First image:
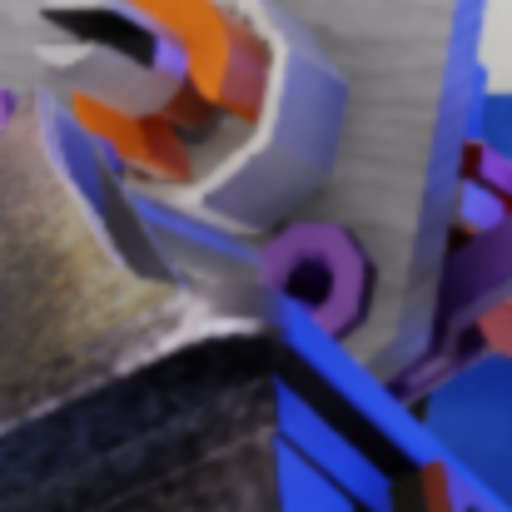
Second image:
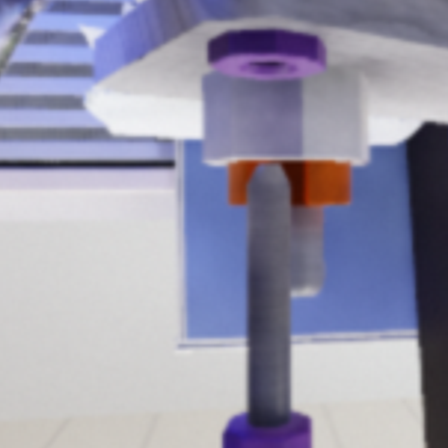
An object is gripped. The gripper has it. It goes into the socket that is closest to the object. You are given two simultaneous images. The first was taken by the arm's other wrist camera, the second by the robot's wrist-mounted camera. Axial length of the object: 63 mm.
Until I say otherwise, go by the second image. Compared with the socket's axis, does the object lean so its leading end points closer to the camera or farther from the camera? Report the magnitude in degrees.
1° farther
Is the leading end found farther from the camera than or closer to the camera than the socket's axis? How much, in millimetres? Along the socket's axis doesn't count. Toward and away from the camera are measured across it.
2.1 mm closer
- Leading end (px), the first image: (252, 270)
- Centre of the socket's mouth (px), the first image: (304, 283)
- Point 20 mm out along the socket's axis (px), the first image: (232, 250)
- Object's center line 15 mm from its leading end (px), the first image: (194, 245)
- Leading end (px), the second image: (268, 164)
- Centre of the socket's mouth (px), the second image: (268, 68)
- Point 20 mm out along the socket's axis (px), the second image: (269, 190)
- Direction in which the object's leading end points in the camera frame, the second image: [0.00, -1.00, 0.00]
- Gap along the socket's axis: 15.9 mm
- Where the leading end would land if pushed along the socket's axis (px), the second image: (267, 65)
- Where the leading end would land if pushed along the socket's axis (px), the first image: (309, 295)
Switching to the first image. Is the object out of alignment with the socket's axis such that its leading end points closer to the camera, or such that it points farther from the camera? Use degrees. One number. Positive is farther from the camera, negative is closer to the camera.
1
